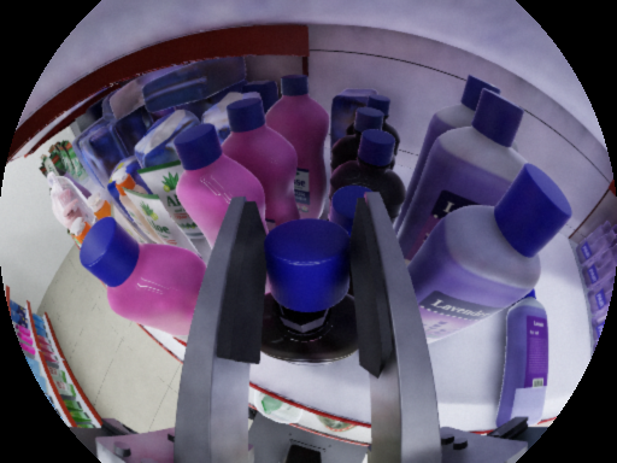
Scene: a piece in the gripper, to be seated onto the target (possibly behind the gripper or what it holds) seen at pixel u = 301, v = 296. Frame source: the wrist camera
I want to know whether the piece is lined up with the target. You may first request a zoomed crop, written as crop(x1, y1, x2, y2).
crop(240, 220, 370, 350)
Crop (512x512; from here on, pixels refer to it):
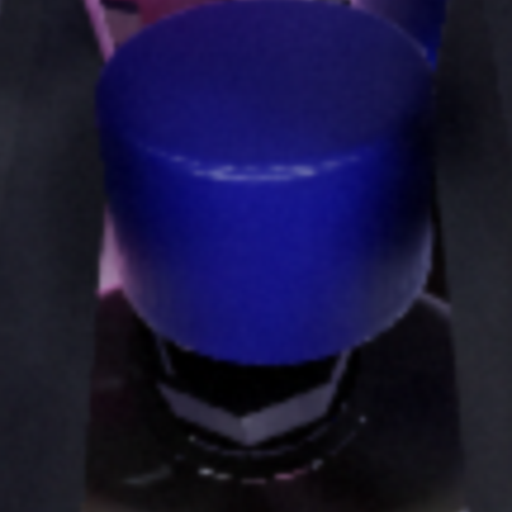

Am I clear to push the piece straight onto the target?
Not yet. Swing the piece's rear end 23° toward the camera, pivoting on its bottom. Move the piece 3.3 mm left and 2.0 mm toward the camera. Then slide it straight on.
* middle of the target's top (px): [244, 303]
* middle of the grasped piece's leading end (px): [273, 245]
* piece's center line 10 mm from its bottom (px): [268, 157]
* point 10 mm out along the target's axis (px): [238, 264]
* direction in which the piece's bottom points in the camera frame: [0.04, 0.87, 0.49]
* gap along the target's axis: 8.9 mm
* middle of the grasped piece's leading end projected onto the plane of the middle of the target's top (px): [275, 281]
